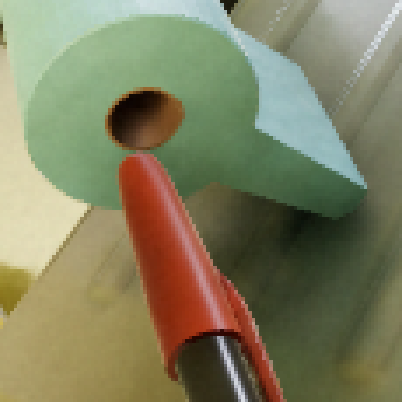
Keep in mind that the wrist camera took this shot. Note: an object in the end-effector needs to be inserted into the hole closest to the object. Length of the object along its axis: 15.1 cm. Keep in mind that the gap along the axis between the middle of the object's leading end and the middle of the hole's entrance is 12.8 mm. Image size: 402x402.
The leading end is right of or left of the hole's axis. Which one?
Left

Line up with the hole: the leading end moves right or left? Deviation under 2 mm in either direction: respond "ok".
Right

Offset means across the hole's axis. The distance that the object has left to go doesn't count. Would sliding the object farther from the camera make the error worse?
No

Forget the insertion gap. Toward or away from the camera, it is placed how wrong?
Too much toward the camera

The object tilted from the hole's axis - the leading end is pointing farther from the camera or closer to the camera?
Closer

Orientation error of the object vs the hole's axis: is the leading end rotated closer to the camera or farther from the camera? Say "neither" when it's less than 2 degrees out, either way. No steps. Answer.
Closer

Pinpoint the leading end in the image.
(137, 167)

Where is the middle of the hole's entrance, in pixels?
(145, 119)

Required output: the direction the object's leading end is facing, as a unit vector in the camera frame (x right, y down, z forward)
[-0.29, -0.65, 0.70]

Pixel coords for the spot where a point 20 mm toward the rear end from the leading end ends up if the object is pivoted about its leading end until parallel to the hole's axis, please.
(165, 256)

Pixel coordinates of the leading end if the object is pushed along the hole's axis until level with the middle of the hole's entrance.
(122, 118)

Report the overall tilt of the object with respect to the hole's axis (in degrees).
5
